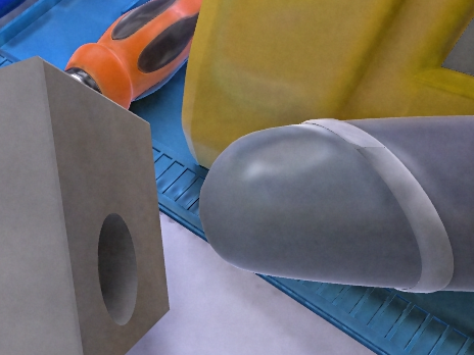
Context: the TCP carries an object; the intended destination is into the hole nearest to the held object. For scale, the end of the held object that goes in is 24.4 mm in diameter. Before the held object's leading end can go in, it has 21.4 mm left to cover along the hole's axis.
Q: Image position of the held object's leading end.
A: [201, 201]
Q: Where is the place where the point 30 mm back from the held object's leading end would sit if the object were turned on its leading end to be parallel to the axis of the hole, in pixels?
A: [400, 173]
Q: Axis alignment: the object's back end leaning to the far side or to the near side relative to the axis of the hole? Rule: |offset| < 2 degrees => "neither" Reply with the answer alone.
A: neither
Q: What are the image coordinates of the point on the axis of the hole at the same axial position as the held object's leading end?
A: [215, 260]
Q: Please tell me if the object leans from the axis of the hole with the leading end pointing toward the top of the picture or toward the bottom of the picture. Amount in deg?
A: up, 9 degrees
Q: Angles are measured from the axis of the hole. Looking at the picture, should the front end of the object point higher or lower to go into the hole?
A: lower
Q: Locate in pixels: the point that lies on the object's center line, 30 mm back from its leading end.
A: [397, 205]
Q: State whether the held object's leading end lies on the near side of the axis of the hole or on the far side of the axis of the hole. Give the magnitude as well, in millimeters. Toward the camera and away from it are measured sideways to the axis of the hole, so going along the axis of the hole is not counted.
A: near side, 11.5 mm
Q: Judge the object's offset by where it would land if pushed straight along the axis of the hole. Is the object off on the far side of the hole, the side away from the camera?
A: No
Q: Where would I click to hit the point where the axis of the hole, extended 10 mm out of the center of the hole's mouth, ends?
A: [162, 265]
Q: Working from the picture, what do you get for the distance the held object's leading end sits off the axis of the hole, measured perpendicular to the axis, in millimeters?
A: 16.5 mm
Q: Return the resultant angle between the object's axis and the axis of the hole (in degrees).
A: 9 degrees
